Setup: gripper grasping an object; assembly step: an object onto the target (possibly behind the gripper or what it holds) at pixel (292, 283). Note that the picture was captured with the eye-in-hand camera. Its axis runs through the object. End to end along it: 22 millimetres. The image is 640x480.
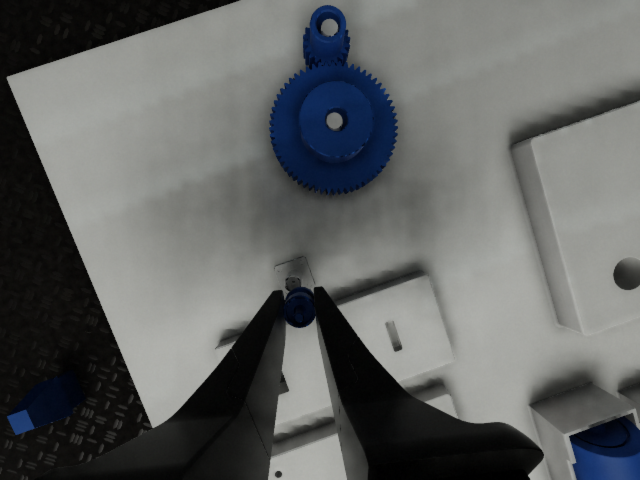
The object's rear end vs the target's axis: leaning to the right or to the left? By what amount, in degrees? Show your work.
Leading end at x=300, y=301
20 mm back along its center line: x=299, y=315
If it were straight, that would be at x=298, y=317
The difference has a component of 0.0 px to the left
At about 2.56 px/mm, that's 0.0 / 2.56 = 0.0 mm
Its rear end leans asin(0.0 / 20) = 0° that way
Final answer: 0°
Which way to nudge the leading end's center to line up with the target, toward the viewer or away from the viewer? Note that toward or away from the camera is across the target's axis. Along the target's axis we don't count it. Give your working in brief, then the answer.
Leading end at x=300, y=301, target at x=292, y=283
Gap along the axis ≈ 0.8 mm
Pushed straight on, it lands at x=300, y=301
Its miss has a component of 16.0 px away from the viewer
Scale that way ≈ 2.09 px/mm
Offset = 16.0 / 2.09 = 7.7 mm
Final answer: Toward
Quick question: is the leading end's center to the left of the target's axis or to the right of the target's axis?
Right
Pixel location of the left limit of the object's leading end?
x=285, y=299
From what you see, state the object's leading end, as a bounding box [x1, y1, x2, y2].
[285, 286, 316, 317]
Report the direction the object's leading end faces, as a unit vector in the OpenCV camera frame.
[-0.05, -0.03, 1.00]
